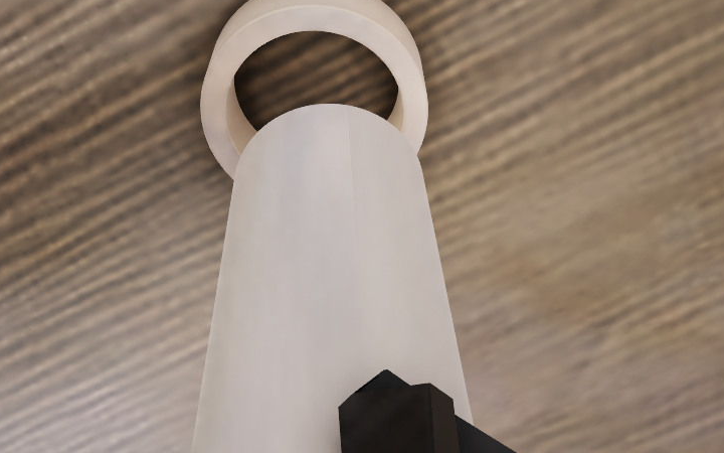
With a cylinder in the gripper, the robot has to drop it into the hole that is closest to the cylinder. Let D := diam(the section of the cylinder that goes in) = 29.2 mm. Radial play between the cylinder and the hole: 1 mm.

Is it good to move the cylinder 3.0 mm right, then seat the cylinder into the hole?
No. That move goes the wrong way. Move the cylinder 3.0 mm left. Then guide it straight in.
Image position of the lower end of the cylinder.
[329, 189]
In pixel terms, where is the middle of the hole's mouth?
[314, 116]
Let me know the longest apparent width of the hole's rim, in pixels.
178
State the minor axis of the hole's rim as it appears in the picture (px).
159
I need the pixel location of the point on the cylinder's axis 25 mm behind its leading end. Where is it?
[330, 283]
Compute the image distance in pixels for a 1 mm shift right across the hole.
5.6
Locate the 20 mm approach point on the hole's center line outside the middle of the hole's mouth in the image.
[310, 171]
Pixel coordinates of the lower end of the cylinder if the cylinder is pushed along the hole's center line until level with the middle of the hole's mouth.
[331, 115]
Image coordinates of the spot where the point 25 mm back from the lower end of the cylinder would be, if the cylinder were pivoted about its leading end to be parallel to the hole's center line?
[326, 285]
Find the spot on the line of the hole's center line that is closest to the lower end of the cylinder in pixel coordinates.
[309, 190]
